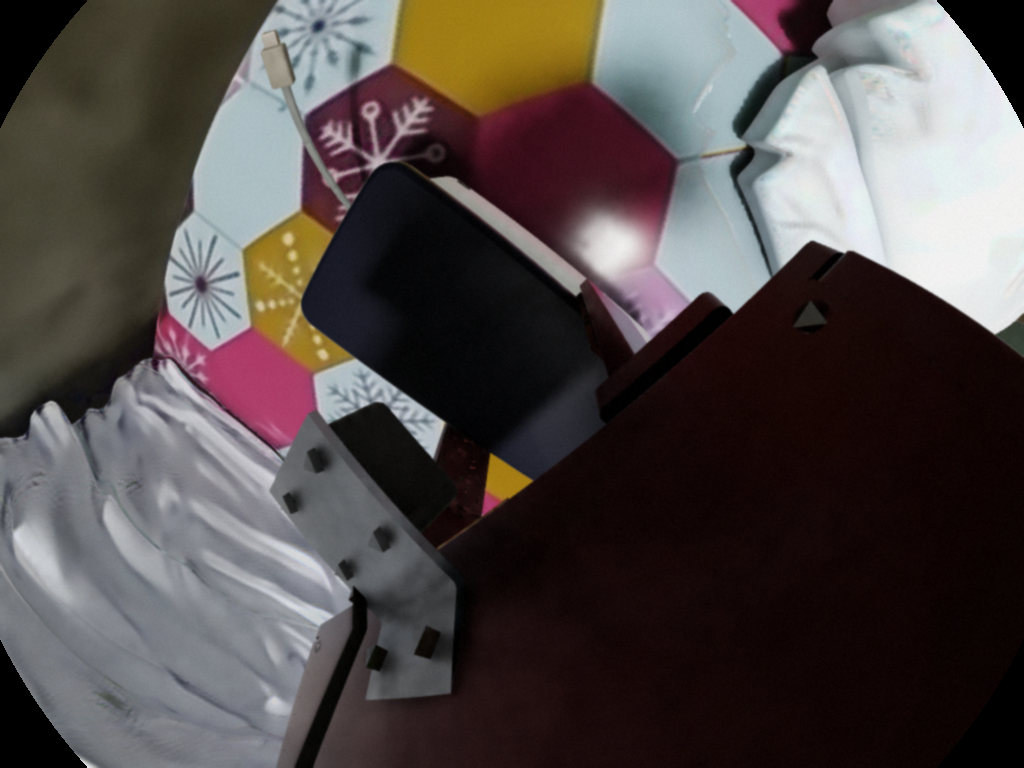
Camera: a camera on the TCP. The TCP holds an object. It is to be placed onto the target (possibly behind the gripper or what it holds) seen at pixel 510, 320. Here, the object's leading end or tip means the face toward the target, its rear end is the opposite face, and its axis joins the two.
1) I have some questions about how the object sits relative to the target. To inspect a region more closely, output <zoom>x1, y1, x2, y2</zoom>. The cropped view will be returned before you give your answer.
<zoom>170, 90, 720, 640</zoom>
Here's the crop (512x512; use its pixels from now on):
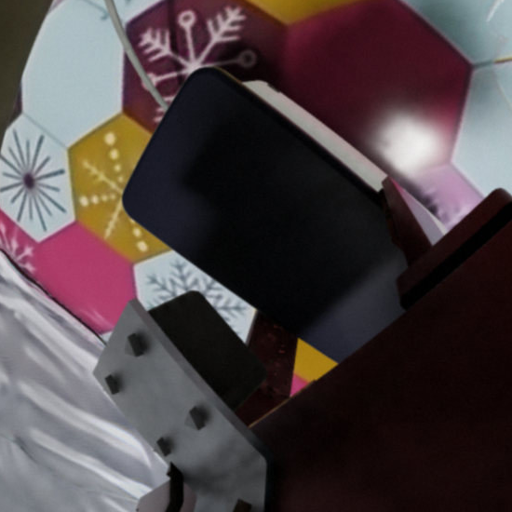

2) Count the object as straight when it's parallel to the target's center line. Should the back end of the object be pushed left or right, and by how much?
Left, 1.6°

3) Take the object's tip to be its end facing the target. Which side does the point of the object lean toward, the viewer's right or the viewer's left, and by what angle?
The viewer's left, 1.6°

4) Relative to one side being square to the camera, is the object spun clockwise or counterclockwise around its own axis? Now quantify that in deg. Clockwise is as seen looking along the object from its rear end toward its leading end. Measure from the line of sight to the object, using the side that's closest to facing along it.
clockwise, 26.5°

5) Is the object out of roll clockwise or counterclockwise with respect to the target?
clockwise

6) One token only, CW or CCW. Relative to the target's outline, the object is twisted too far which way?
CW

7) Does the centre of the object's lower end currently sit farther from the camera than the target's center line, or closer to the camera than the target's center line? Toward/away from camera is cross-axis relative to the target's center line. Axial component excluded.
closer

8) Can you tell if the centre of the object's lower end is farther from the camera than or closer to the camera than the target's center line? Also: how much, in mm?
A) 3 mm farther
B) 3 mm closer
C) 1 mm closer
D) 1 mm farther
B
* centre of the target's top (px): (317, 214)
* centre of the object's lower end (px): (305, 244)
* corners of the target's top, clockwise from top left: (240, 81), (455, 252), (377, 323), (178, 182)
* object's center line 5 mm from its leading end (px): (303, 250)
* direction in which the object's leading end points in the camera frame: [0.08, -0.51, 0.86]
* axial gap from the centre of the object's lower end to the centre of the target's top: 40 mm
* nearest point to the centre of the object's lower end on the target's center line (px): (306, 251)
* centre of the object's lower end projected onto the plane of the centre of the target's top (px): (316, 208)
